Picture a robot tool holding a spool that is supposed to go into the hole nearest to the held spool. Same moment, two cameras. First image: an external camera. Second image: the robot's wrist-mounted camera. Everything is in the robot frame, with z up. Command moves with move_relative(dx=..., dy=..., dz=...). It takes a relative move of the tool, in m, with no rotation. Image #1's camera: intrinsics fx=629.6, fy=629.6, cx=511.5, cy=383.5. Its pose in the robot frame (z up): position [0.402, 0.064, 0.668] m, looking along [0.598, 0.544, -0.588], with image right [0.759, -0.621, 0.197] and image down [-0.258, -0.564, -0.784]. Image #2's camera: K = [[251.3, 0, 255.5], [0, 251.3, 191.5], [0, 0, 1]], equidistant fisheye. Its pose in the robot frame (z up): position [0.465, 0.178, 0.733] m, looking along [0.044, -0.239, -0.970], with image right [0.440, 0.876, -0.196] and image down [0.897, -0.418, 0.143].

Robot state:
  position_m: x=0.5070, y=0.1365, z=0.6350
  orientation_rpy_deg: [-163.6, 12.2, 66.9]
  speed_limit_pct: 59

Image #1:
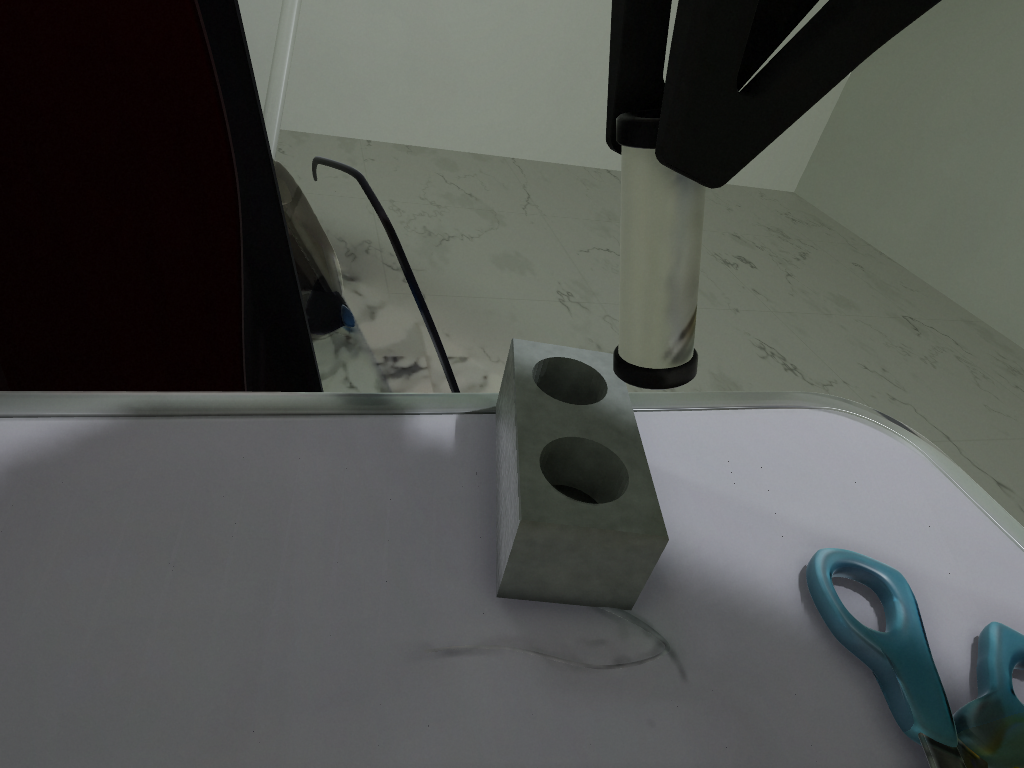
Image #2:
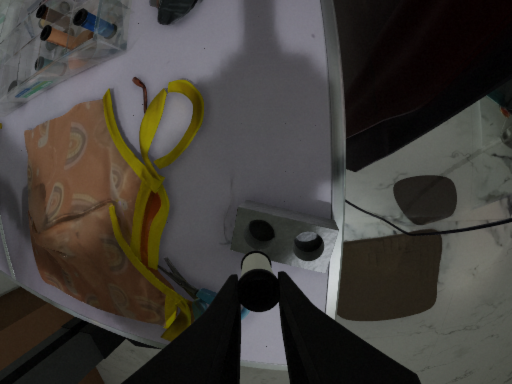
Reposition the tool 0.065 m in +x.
move_relative(dx=0.0650, dy=0.0000, dz=0.0000)
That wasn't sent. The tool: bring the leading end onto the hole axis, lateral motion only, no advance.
move_relative(dx=-0.0108, dy=0.0016, dz=0.0000)
